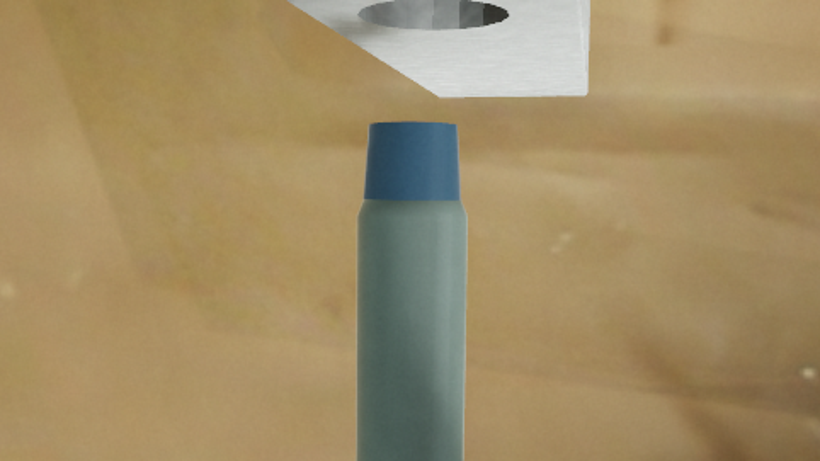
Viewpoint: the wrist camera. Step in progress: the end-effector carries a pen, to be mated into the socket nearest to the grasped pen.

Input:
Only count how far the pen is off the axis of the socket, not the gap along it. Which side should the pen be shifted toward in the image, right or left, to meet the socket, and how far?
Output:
Right, 2.3 mm
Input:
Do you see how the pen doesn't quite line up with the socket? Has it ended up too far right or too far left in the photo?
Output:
It's ended up too far left.
